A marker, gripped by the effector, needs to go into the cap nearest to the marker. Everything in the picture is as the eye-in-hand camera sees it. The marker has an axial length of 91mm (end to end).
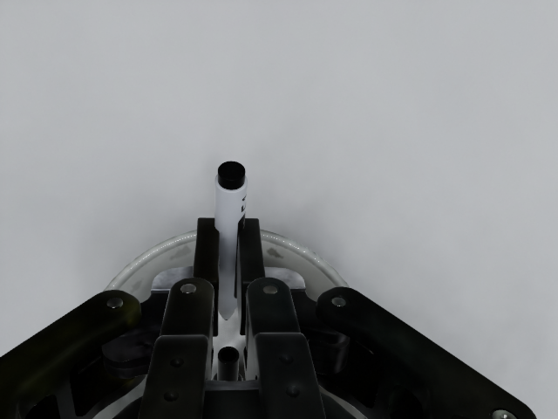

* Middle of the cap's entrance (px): (228, 354)
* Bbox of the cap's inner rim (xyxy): [220, 348, 236, 361]
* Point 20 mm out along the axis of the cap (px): (229, 327)
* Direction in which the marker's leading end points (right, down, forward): [-0.09, 0.64, 0.76]
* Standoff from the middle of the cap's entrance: 31 mm
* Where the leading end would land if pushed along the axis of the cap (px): (224, 364)
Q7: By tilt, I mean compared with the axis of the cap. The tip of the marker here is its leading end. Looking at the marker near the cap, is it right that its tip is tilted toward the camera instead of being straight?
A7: No
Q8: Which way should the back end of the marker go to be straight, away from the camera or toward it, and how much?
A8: Away from the camera, 12 degrees.
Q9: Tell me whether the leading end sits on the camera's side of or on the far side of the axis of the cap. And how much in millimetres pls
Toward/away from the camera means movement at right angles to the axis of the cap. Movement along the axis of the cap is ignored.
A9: Camera's side, 5 mm
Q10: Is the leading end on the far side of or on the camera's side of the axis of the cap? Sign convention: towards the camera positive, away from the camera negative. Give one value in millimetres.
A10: 5
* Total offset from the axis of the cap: 5 mm
